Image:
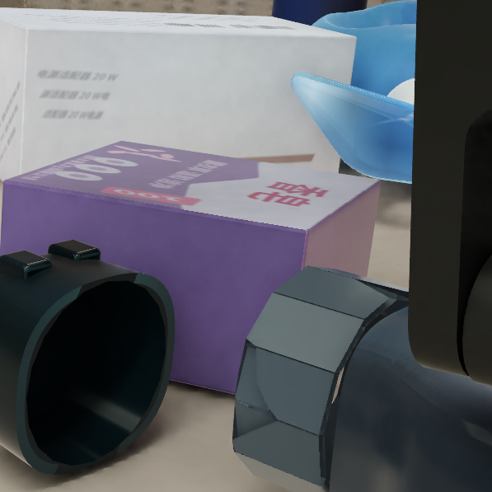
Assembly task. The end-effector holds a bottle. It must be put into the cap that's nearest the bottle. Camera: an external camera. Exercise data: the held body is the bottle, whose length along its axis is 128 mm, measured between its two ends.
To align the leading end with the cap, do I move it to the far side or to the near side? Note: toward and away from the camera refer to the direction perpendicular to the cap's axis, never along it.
Near side
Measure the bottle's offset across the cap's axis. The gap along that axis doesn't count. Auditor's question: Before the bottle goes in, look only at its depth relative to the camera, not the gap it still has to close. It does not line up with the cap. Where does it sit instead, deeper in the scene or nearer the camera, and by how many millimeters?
Deeper in the scene, 1.4 mm
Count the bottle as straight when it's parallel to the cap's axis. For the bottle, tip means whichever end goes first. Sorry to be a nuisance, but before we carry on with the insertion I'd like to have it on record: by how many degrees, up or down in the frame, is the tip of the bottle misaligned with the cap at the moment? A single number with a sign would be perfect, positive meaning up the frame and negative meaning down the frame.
-3°
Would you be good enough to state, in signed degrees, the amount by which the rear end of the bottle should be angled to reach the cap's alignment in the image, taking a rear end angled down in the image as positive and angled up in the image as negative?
+3°
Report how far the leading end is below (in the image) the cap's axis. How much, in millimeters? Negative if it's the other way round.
-13.2
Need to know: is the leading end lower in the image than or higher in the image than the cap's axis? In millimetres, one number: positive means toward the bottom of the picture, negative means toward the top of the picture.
-13.2
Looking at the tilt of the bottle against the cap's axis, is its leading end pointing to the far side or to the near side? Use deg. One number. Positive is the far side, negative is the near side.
-1
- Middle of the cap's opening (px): (99, 374)
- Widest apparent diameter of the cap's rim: 194 px
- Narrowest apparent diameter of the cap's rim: 123 px
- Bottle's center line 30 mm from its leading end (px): (469, 430)
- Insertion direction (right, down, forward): [-0.69, -0.30, 0.65]
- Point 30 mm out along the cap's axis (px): (230, 434)
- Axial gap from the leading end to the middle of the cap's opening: 35.5 mm
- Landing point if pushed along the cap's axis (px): (133, 307)
